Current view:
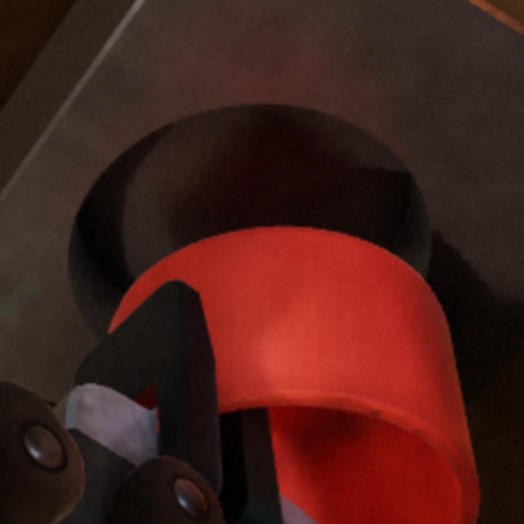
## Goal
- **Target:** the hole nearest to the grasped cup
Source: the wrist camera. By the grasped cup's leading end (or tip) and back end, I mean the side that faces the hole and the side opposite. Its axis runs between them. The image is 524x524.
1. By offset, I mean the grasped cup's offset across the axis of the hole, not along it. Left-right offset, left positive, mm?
-2.4 mm
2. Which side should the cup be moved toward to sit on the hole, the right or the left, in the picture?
left
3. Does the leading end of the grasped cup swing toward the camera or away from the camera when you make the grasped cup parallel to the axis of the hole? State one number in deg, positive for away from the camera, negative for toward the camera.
8
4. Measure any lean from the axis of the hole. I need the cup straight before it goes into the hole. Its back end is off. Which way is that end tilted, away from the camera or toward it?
Away from the camera.
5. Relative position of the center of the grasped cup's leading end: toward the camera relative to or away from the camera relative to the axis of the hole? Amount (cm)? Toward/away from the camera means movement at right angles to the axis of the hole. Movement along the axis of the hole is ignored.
0.76 cm away
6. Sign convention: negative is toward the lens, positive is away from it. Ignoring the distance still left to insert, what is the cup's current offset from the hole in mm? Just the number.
7.6
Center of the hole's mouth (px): x=252, y=259
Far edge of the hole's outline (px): x=271, y=393
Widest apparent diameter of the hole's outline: 365 px
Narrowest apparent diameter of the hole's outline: 289 px
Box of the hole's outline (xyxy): [68, 103, 430, 396]
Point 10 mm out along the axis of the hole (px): x=257, y=301
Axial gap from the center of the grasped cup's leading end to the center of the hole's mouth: 0.92 cm
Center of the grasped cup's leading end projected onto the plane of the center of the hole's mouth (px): x=272, y=294
